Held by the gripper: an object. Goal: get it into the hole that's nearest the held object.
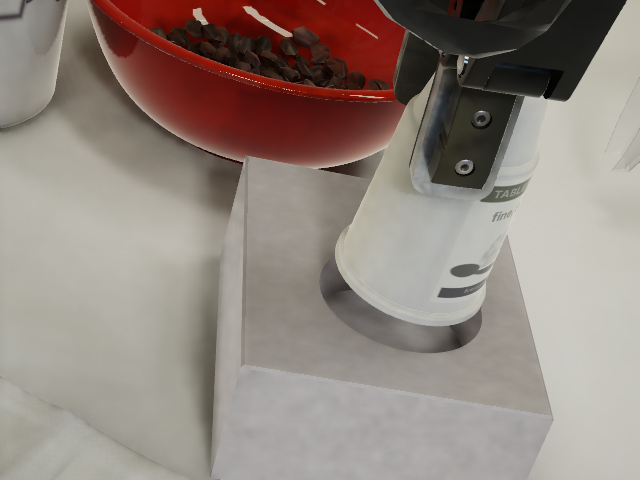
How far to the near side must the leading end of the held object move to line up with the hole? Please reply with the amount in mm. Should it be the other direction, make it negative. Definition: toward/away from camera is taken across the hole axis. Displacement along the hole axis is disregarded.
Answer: -0.4
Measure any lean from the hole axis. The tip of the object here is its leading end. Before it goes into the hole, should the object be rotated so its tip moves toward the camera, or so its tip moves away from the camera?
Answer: It should be rotated so its tip moves toward the camera.
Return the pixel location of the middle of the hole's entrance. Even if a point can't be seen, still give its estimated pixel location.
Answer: (401, 297)
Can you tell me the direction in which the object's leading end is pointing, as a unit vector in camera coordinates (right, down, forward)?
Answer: [-0.29, 0.76, 0.58]
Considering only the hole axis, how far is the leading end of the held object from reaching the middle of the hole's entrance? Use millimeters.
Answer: 9.4 mm
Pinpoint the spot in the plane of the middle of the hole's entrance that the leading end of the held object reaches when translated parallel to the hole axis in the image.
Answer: (400, 298)
